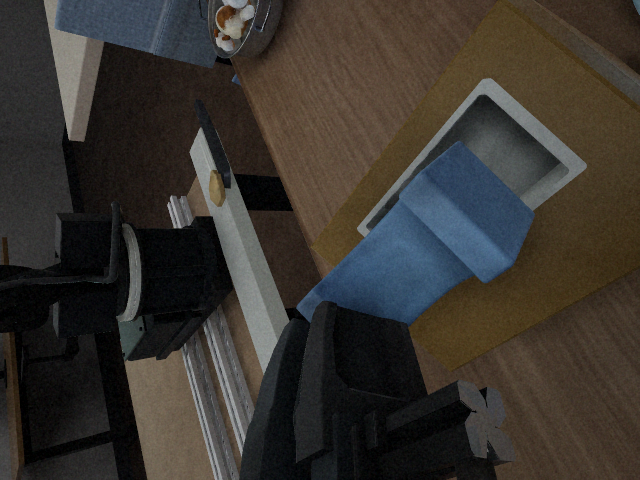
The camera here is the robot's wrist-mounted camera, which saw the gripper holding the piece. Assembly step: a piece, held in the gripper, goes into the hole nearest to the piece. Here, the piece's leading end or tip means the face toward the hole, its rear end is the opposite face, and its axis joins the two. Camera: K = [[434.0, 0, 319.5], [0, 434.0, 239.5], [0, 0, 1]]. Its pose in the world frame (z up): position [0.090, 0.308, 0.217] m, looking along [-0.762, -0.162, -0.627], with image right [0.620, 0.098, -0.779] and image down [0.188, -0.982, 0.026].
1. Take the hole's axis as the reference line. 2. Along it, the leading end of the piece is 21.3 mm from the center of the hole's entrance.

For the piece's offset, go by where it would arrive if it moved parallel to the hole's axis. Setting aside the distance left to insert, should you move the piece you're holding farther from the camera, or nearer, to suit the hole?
Nearer
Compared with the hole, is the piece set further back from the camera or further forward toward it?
Further back
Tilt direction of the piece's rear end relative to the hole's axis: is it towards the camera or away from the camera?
Towards
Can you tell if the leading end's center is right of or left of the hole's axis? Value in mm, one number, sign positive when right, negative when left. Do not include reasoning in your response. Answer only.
0
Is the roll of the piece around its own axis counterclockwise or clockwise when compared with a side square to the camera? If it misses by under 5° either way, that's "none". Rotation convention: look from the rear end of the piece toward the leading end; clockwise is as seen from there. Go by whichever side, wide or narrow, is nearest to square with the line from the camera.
Clockwise
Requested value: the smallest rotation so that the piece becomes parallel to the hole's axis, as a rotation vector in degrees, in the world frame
[4, -1, -2]
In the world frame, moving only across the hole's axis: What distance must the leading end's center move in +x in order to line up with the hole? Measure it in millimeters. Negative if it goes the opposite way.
3
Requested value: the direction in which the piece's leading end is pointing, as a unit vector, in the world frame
[-0.36, 0.33, -0.87]
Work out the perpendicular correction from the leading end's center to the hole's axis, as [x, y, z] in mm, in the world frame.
[2.9, 4.0, 0.8]
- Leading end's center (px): [424, 243]
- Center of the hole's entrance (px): [451, 203]
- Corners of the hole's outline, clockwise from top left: [481, 91], [574, 168], [429, 285], [363, 228]
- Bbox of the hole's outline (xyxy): [363, 91, 574, 285]
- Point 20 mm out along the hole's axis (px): [433, 230]
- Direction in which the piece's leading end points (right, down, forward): [0.49, -0.42, 0.77]
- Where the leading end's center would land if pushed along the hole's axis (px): [444, 213]
